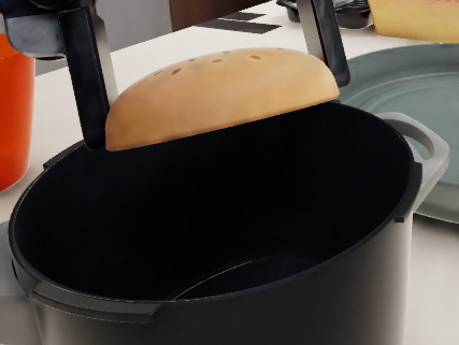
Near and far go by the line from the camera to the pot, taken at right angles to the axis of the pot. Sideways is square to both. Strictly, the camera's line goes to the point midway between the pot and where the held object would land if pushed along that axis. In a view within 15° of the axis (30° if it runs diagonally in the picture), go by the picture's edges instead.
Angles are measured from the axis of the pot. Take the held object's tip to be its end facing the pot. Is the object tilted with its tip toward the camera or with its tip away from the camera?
It's tilted 23° with its tip toward the camera.

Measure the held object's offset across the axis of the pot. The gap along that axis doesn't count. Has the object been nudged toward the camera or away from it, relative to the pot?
Toward it

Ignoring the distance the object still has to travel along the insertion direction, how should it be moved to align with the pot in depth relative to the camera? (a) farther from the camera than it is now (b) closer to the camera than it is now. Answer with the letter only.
a

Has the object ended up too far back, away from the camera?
No

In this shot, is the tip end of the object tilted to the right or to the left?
It's tilted to the right.

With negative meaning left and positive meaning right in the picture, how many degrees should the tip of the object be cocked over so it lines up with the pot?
-7°

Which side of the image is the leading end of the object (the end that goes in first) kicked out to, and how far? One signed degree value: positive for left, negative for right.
-7°
